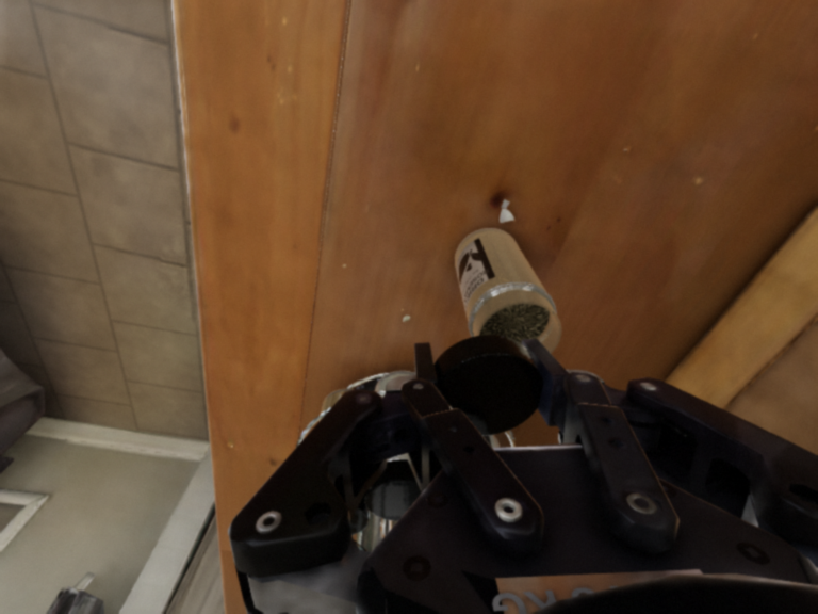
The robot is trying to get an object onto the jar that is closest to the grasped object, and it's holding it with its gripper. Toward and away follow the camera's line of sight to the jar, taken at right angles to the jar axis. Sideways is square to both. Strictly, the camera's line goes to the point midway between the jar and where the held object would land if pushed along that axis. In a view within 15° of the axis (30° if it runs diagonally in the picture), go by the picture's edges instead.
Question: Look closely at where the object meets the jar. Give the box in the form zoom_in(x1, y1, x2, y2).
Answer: zoom_in(340, 190, 670, 520)
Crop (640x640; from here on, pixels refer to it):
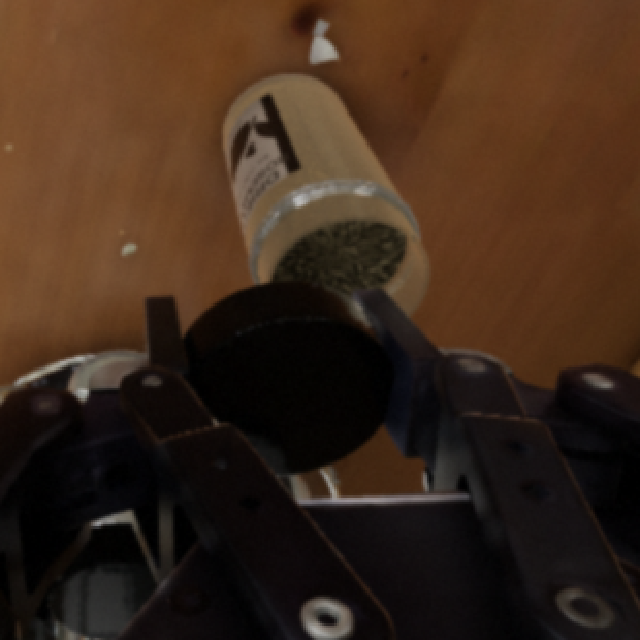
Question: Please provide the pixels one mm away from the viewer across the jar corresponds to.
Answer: 3.2
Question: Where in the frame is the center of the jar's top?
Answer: [346, 286]
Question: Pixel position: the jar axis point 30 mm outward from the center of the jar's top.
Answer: [382, 374]
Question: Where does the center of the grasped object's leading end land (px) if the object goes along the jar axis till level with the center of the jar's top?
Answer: [261, 302]
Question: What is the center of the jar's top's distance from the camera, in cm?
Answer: 17.8 cm
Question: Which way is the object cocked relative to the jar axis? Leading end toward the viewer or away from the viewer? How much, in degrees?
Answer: 0°
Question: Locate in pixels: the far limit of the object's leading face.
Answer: [299, 429]
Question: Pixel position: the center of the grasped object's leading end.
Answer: [275, 363]
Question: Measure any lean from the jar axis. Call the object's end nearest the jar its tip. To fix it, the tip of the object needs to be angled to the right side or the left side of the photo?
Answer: It needs to be angled to the right side.
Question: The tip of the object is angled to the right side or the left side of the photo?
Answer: It is angled to the left side.
